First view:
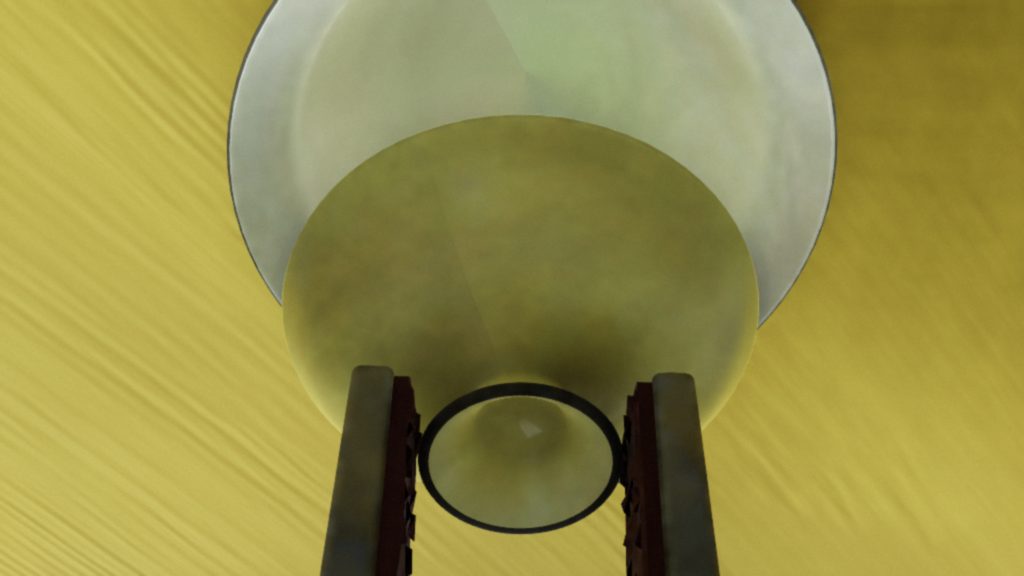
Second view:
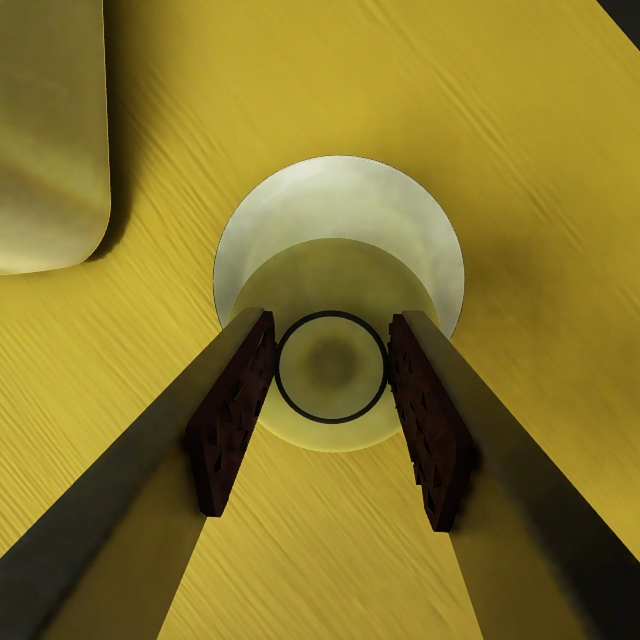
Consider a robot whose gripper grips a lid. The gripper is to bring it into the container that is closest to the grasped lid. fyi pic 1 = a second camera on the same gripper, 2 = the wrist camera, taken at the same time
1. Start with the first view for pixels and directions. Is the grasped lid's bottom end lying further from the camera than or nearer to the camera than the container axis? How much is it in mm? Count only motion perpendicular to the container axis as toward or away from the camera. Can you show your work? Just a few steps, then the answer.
Leading end at (520, 325), container at (532, 187)
Gap along the axis ≈ 2.4 mm
Pushed straight in, it lands at (519, 317)
Its miss has a component of 129.4 px further from the camera
Scale that way ≈ 5.59 px/mm
Offset = 129.4 / 5.59 = 23.1 mm
Answer: Further, 23.1 mm
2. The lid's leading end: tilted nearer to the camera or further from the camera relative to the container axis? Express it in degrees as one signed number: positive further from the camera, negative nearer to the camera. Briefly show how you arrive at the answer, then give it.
If it were straight, the lid would be seen about 34° from end-on
It's seen about 37° from end-on
Its rear end leans 37 - 34 = 3° further from the camera, so its leading end points nearer to the camera
Answer: -3
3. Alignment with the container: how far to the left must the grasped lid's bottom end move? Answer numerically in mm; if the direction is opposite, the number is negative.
-2.9
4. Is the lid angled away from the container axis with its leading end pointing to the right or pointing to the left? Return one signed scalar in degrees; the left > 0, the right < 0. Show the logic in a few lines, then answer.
Leading end at (520, 325)
30 mm back along its center line: (520, 459)
If it were straight, that would be at (523, 449)
The difference has a component of 4.0 px to the left
At about 7.39 px/mm, that's 4.0 / 7.39 = 0.5 mm
Its rear end leans asin(0.5 / 30) = 1° that way, so its leading end points to the right
Answer: -1
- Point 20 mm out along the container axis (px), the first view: (536, 254)
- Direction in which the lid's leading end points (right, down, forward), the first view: [0.00, -0.58, 0.82]
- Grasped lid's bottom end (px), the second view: (331, 347)
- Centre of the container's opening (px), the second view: (336, 281)
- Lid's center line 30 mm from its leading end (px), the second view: (330, 367)
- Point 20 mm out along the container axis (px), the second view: (338, 272)
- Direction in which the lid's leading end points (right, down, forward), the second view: [0.05, -0.07, 1.00]
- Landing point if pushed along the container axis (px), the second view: (331, 346)
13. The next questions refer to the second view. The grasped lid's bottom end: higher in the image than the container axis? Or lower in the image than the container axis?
Lower
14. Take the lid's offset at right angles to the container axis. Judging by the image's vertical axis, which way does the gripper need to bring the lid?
Up
